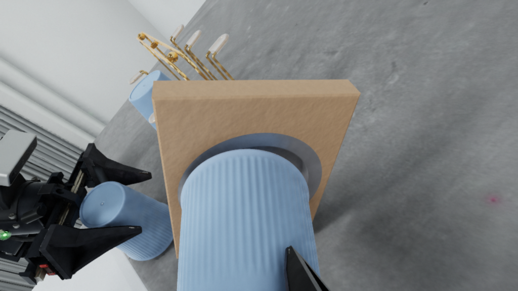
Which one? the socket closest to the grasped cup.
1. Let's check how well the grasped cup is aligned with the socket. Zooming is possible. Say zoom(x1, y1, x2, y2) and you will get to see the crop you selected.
zoom(100, 31, 360, 291)
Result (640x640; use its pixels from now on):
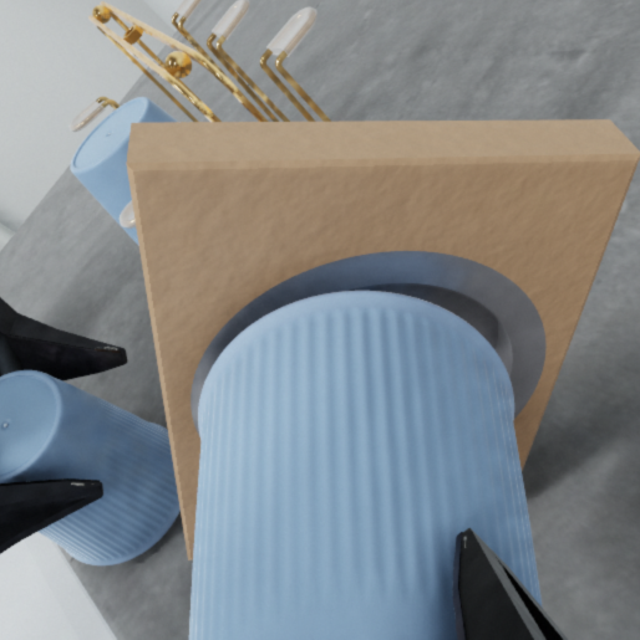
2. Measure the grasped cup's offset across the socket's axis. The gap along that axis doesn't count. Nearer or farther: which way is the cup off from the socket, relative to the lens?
Nearer
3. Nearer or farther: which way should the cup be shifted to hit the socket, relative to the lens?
Farther
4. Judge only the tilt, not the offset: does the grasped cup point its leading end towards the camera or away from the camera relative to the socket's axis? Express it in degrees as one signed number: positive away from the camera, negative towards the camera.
11
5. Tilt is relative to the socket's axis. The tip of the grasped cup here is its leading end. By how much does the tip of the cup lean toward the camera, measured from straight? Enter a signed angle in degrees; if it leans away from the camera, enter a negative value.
-11°
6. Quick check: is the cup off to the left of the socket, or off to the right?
It's off to the left.
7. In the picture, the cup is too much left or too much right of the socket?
Too much left
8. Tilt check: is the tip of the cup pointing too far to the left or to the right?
right
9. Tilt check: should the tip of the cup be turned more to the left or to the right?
left
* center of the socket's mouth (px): (376, 392)
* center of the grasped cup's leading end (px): (358, 421)
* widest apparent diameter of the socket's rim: 287 px
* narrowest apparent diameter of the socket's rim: 185 px
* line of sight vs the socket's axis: 51 deg
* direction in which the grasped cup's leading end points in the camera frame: [-0.07, -0.51, 0.86]
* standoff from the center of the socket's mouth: 19.9 mm
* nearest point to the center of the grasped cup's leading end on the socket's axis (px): (389, 445)
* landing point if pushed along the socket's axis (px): (346, 368)
